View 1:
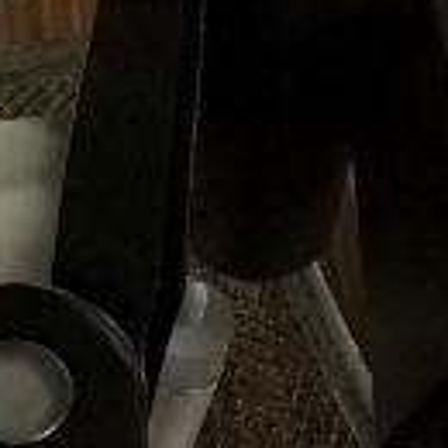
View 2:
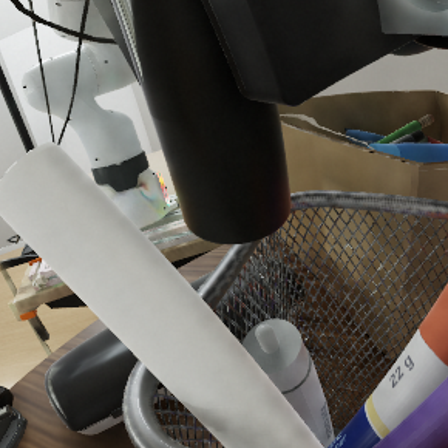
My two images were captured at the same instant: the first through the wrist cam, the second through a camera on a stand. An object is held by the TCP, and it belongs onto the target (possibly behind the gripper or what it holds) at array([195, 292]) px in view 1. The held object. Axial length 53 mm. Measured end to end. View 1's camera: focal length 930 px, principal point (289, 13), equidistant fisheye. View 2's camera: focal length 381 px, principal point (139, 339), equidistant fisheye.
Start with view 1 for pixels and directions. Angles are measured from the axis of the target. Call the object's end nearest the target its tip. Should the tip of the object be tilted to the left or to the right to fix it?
The tip should be tilted to the left.
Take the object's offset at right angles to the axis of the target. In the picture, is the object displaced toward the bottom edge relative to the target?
No
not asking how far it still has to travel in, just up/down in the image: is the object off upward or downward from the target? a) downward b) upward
b
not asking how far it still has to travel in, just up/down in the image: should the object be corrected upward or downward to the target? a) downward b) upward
a
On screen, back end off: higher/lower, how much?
Higher, 10°
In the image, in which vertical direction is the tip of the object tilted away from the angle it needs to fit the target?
Down
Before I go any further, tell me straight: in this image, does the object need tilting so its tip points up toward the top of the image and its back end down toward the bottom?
Yes
